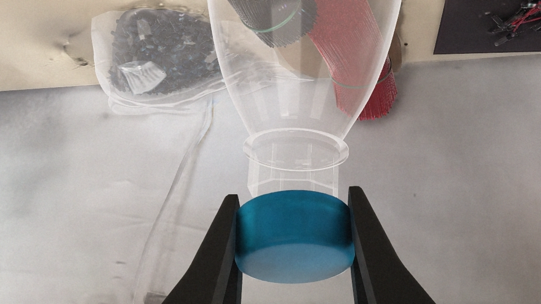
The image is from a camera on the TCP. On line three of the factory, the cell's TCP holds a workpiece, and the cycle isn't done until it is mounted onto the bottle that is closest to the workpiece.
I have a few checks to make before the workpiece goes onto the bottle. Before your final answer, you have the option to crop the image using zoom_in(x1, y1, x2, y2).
zoom_in(180, 94, 390, 304)
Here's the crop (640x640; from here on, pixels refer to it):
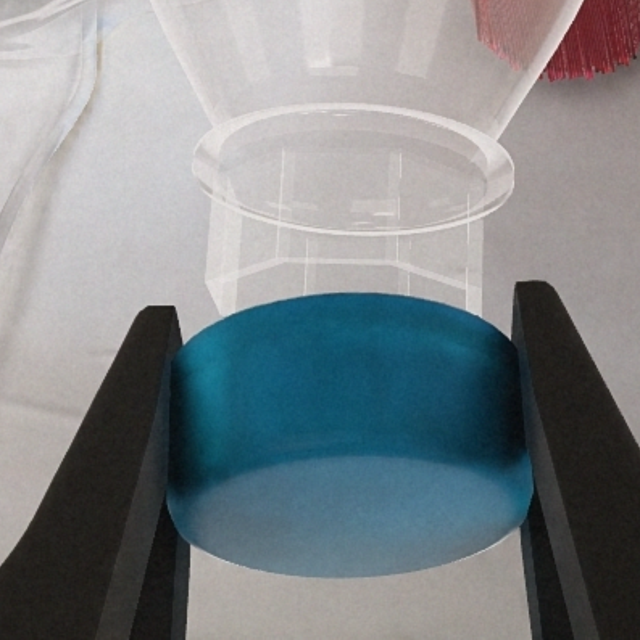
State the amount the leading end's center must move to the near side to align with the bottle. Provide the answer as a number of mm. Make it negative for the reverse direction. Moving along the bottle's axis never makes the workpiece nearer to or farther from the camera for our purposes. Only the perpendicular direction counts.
0.1
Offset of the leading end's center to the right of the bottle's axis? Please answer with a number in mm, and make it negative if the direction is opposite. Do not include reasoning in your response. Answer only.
0.2
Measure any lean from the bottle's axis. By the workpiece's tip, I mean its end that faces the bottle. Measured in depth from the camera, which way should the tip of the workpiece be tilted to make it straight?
Toward the camera
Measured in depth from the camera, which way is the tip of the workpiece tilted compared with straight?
Away from the camera
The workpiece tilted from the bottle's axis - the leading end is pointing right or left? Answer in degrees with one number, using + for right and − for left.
-4.7
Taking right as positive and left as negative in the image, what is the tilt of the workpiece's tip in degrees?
-4.7°
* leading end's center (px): [344, 375]
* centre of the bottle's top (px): [345, 302]
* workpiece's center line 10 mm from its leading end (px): [348, 476]
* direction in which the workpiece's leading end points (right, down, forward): [-0.02, -0.84, 0.54]
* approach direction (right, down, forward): [0.06, -0.93, 0.37]
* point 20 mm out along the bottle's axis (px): [335, 515]
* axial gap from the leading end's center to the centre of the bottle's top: 7.0 mm
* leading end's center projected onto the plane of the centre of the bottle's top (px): [347, 303]
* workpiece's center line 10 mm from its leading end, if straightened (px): [339, 482]
